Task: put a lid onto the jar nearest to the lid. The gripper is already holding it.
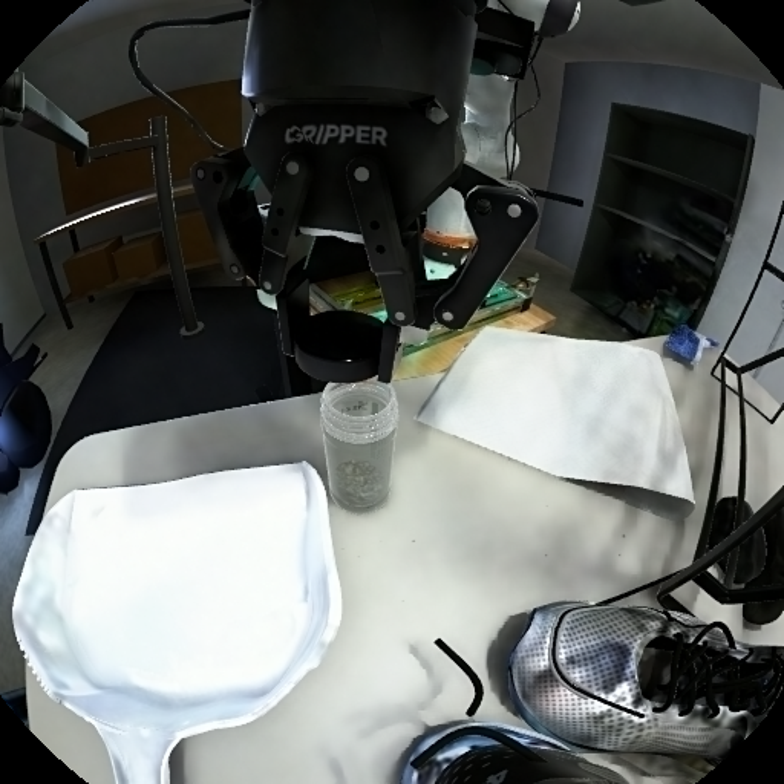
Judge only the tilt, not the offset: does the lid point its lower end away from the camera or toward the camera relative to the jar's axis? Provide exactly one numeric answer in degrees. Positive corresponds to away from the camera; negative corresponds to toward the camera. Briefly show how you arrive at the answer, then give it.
Lower end at (342, 353)
10 mm back along its center line: (343, 337)
If it were straight, that would be at (342, 336)
The difference has a component of 0.2 px toward the camera
At about 1.03 px/mm, that's 0.2 / 1.03 = 0.2 mm
Its tail end leans asin(0.2 / 10) = 1° that way, so its lower end points away from the camera
Answer: 1
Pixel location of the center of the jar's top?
(359, 393)
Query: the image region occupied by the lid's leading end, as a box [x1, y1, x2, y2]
[295, 328, 389, 383]
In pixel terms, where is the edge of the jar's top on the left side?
(322, 393)
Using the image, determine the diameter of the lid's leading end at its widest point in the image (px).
94 px
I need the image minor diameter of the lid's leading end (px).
55 px
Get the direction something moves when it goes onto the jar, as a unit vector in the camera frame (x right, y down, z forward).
[-0.06, 0.76, 0.65]
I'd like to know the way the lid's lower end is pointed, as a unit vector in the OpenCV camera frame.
[-0.11, 0.75, 0.66]
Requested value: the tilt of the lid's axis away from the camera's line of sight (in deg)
55°
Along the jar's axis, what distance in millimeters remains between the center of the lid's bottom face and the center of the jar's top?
28.2 mm
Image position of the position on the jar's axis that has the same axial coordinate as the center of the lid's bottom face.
(359, 352)
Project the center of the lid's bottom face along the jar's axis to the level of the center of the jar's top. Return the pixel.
(344, 393)
